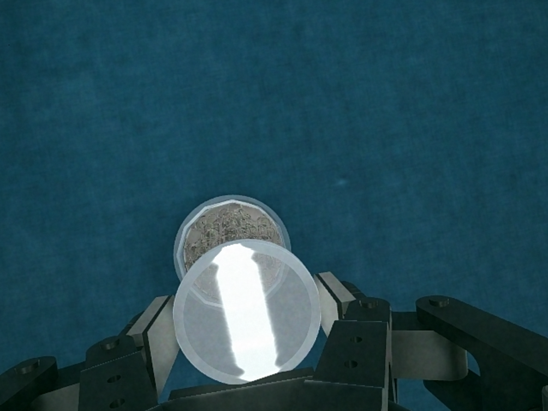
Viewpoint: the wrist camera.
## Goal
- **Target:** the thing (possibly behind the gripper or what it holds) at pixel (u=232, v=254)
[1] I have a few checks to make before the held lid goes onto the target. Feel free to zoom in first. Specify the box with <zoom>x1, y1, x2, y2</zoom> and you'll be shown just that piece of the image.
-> <zoom>120, 101, 430, 411</zoom>
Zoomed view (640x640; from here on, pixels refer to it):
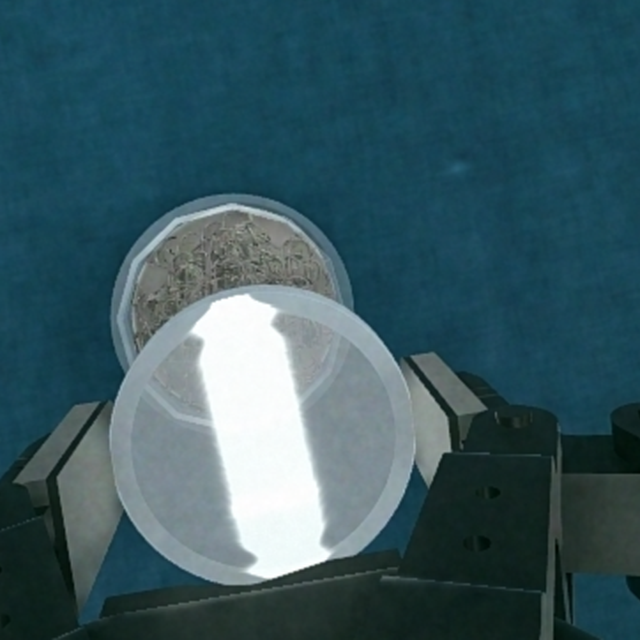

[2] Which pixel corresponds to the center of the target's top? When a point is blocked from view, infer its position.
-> (233, 317)

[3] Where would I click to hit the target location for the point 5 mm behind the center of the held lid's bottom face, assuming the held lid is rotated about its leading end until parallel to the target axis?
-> (265, 436)

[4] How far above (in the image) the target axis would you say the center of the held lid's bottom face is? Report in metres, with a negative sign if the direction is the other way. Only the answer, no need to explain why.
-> -0.0204

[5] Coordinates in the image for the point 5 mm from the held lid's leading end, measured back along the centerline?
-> (265, 438)

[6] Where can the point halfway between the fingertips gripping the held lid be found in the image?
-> (265, 428)

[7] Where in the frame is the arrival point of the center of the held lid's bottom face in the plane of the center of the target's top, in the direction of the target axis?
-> (265, 403)

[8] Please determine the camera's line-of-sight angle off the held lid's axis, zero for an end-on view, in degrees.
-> 22

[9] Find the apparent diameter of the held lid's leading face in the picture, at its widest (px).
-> 294

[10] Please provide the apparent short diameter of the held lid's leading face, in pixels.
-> 280

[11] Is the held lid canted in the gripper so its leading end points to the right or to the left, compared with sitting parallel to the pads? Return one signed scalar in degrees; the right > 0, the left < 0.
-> 0

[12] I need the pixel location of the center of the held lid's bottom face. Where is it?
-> (265, 429)
